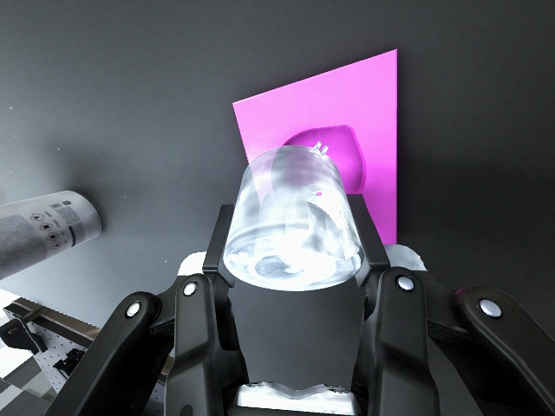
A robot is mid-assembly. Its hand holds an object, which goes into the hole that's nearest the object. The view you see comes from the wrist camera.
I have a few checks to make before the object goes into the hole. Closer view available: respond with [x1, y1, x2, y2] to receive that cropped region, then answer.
[130, 50, 400, 320]
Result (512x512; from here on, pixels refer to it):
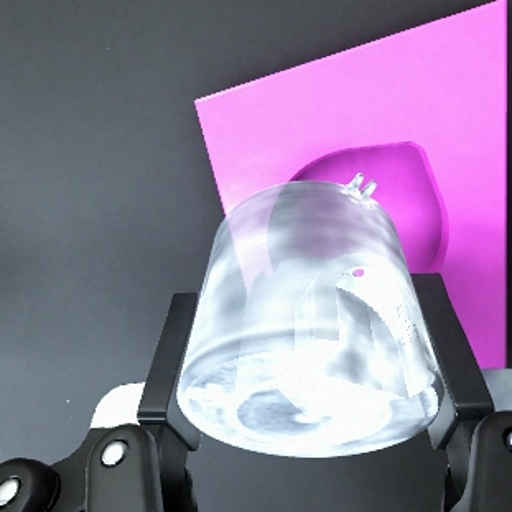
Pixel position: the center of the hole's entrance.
(356, 238)
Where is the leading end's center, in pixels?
(308, 260)
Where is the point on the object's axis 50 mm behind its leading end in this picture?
(313, 412)
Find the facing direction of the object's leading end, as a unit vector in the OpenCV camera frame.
[0.03, -0.75, 0.66]
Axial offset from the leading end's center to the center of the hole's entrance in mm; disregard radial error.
Hard to tell when looking along the axis: roughly 10 to 23 mm. A side view would settle it.
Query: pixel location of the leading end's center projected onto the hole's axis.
(355, 249)
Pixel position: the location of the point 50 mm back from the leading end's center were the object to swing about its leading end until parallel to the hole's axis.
(268, 332)
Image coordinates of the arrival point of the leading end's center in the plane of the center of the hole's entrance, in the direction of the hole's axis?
(314, 248)
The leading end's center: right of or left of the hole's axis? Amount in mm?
left, 14.5 mm
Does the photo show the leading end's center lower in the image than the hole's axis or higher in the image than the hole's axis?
lower
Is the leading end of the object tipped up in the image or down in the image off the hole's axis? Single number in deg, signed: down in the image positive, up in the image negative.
-26
